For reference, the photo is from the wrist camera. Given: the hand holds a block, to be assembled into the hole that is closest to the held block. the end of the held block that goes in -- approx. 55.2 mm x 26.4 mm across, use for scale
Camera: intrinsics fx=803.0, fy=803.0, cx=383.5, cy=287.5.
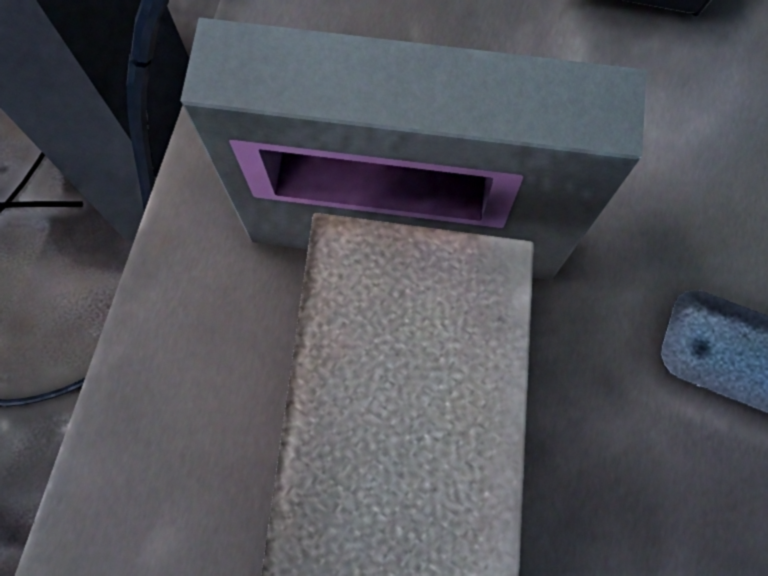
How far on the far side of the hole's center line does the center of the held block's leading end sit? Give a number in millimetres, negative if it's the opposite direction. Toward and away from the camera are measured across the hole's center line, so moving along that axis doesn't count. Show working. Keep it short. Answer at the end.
Leading end at (420, 246), hole at (376, 187)
Gap along the axis ≈ 15.3 mm
Pushed straight in, it lands at (427, 191)
Its miss has a component of 2.5 px to the near side
Scale that way ≈ 1.45 px/mm
Offset = 2.5 / 1.45 = 1.7 mm
Final answer: -1.7

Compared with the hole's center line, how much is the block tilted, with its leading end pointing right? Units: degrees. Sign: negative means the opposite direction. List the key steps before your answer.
Leading end at (420, 246)
50 mm back along its center line: (395, 438)
If it were straight, that would be at (396, 440)
The difference has a component of 1.0 px left
At about 4.15 px/mm, that's 1.0 / 4.15 = 0.2 mm
Its tail end leans asin(0.2 / 50) = 0° that way
Final answer: 0

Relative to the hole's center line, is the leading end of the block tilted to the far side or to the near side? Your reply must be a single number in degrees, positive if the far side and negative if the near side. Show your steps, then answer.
If it were straight, the block would be seen about 71° from end-on
It's seen about 68° from end-on
Its tail end leans 71 - 68 = 3° to the near side, so its leading end points to the far side
Final answer: 3
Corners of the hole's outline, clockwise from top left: (258, 148), (495, 177), (480, 221), (274, 195)
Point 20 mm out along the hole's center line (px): (366, 258)
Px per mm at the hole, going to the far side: 1.4
